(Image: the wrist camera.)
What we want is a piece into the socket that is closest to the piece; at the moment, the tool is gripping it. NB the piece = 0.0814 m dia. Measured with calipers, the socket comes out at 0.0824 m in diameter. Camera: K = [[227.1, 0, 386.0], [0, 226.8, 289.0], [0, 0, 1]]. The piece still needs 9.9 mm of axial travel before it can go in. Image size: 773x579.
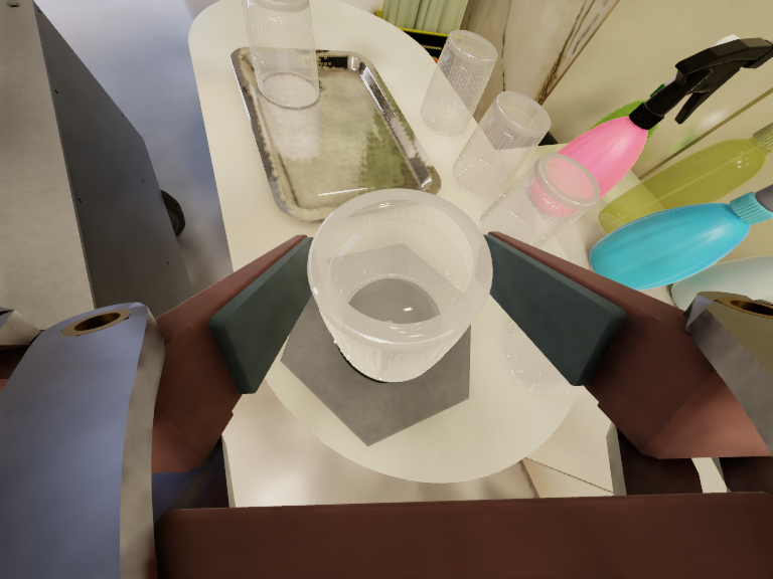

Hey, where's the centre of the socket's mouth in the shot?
(389, 326)

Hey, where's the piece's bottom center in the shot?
(392, 323)

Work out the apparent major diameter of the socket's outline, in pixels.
107 px

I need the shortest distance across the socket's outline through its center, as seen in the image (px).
101 px

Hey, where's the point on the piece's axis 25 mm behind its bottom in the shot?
(393, 312)

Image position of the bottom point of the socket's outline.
(389, 383)

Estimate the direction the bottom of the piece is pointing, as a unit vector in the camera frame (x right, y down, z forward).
[-0.01, 0.41, 0.91]

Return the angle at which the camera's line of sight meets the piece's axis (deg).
16 deg

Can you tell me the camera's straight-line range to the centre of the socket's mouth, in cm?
17.9 cm

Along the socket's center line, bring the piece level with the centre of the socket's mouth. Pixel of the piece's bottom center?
(389, 326)

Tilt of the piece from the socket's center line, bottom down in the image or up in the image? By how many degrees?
down, 2 deg

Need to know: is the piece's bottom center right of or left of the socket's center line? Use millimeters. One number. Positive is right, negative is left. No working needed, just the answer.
0

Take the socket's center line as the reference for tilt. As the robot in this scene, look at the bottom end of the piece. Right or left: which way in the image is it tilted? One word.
right

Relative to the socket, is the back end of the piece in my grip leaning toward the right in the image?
No
